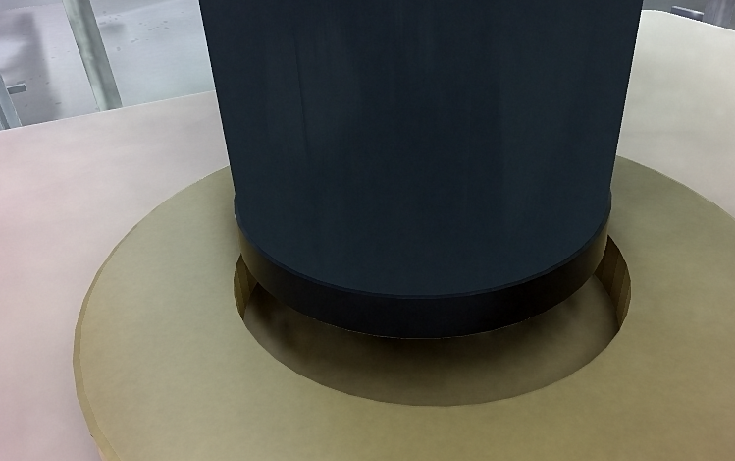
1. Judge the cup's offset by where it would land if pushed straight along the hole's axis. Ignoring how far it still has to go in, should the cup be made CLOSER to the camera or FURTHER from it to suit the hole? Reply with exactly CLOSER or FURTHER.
CLOSER
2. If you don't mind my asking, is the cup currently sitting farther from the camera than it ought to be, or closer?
farther
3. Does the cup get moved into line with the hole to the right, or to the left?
right
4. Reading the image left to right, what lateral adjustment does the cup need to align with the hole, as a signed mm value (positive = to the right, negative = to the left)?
+1.8 mm
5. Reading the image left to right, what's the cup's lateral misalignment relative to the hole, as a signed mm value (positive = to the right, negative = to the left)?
-1.8 mm
